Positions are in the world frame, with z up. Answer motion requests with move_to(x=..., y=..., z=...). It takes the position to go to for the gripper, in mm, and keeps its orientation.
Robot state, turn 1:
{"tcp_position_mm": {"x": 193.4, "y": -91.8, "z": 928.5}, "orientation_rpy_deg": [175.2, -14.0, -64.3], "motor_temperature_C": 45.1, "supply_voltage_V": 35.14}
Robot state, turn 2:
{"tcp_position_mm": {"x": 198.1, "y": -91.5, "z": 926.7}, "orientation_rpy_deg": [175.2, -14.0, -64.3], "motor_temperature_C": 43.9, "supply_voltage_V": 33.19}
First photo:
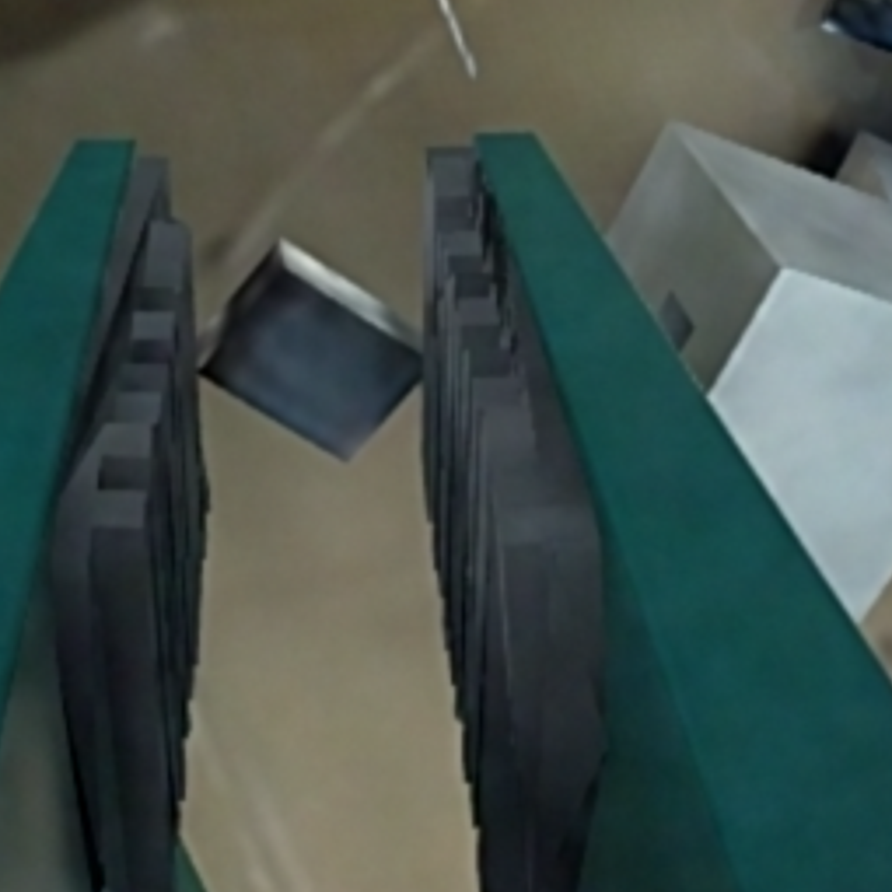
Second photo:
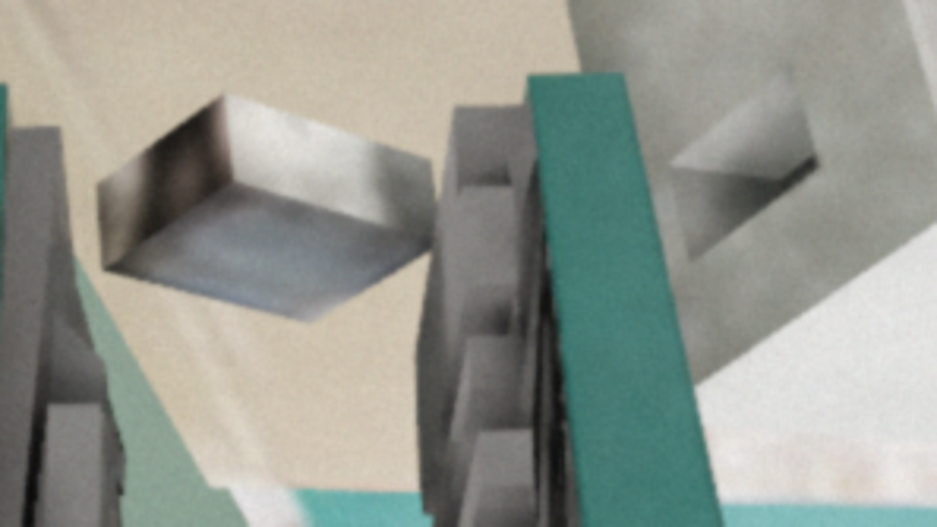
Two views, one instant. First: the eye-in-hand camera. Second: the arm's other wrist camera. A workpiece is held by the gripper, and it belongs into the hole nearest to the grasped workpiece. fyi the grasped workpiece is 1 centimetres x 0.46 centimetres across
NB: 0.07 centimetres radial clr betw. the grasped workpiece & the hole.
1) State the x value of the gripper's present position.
198.1 mm
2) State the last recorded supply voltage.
33.19 V
